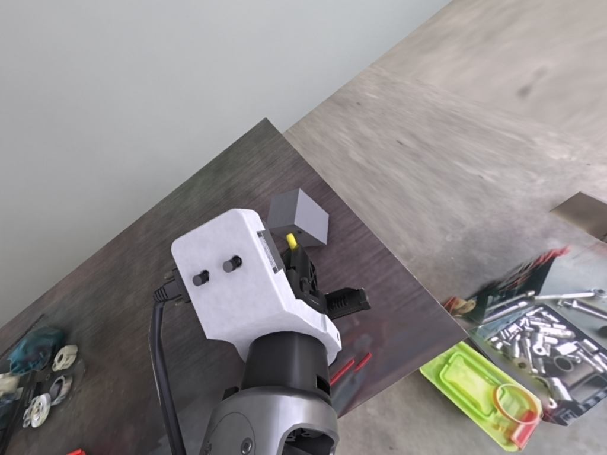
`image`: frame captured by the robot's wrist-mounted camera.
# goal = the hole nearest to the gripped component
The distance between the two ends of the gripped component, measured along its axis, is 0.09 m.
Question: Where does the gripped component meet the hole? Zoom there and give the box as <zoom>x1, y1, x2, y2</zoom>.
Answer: <zoom>230, 200, 330, 300</zoom>
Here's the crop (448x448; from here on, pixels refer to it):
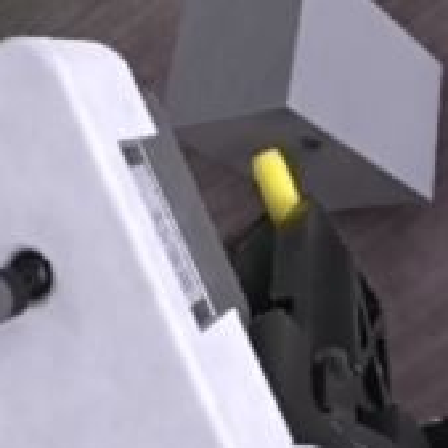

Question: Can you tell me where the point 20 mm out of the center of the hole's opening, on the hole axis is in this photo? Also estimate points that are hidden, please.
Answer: (293, 217)

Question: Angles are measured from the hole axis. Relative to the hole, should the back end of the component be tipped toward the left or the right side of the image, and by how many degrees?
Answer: Toward the left side, 29 degrees

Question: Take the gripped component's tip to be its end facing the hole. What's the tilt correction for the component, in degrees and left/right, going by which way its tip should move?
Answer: 29° right

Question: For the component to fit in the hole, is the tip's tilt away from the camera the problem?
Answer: No

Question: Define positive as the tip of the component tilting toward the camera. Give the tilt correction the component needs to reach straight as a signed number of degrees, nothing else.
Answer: -9

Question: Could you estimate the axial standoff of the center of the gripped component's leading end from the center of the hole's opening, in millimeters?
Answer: 4 mm

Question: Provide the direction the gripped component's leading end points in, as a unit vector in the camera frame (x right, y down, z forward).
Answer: [-0.37, -0.91, 0.18]

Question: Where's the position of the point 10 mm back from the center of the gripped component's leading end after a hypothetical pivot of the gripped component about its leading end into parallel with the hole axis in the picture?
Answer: (259, 191)

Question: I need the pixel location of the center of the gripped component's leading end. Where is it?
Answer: (264, 155)

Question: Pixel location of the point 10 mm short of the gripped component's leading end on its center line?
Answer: (278, 190)

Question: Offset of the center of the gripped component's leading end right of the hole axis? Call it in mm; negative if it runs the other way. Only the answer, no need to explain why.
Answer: -10

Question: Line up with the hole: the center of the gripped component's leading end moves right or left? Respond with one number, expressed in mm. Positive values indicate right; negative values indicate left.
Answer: 10

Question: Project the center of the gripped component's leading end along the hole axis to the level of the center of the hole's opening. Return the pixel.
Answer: (266, 142)

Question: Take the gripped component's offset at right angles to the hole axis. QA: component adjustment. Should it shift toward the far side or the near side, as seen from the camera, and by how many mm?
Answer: Near side, 3 mm

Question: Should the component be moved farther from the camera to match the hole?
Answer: No

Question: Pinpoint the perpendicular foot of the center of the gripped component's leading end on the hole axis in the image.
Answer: (302, 156)
